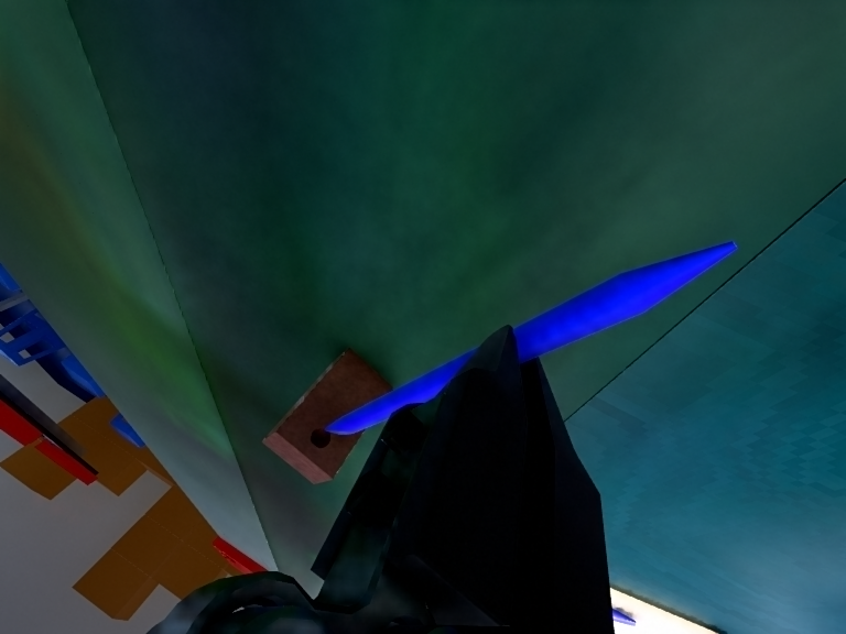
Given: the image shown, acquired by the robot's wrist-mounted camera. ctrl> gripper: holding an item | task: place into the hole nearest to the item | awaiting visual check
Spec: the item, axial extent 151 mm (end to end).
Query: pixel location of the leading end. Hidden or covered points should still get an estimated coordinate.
[332, 431]
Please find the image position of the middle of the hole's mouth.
[320, 437]
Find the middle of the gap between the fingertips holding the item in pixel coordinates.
[513, 337]
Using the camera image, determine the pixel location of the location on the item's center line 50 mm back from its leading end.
[389, 405]
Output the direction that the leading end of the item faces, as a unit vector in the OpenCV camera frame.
[-0.59, 0.42, 0.69]
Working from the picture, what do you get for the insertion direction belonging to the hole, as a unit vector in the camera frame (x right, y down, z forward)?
[-0.57, 0.43, 0.70]
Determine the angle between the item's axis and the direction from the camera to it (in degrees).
25°
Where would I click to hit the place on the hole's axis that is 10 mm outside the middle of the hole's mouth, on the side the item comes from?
[329, 433]
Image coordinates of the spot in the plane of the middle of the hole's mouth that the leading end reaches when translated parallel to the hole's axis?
[325, 435]
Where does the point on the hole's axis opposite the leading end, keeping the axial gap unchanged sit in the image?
[327, 434]
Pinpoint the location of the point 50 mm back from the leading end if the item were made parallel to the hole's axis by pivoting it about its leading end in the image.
[387, 404]
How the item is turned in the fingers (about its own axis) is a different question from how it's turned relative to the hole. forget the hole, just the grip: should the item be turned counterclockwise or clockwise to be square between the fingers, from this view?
clockwise
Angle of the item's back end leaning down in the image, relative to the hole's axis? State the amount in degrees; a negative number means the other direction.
1
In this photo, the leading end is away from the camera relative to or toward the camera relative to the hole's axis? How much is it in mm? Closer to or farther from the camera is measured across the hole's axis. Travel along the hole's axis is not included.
Away, 2.4 mm
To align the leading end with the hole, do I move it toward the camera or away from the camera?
Toward
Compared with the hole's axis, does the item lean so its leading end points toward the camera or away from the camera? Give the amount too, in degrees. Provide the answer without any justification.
Toward, 1°
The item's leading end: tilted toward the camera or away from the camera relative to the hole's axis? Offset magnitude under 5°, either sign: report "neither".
neither
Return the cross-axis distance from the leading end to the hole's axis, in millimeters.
2.4 mm
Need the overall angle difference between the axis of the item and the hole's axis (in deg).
1°
